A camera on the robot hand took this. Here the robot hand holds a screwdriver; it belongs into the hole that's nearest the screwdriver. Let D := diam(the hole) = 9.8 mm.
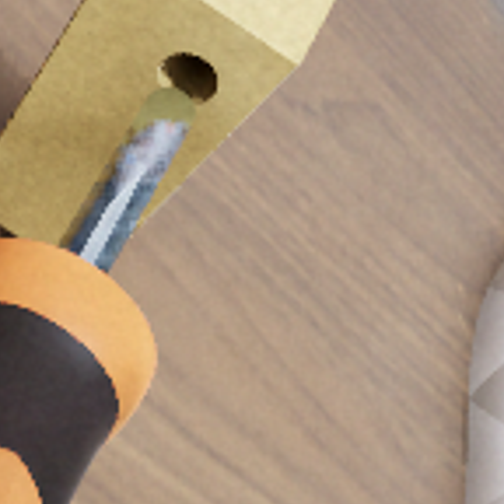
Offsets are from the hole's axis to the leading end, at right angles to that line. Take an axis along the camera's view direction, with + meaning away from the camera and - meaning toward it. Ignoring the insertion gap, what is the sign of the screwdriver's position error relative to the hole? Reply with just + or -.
+
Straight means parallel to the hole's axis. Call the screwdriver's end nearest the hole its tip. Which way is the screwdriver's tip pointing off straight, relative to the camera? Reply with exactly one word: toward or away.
away
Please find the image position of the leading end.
[170, 110]
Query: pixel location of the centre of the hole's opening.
[187, 79]
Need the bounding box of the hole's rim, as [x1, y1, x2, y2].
[157, 53, 218, 104]
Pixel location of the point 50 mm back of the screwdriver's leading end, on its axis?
[42, 328]
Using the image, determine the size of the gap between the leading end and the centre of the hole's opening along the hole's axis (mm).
5.2 mm
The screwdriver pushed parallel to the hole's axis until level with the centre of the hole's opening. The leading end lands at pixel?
[182, 88]
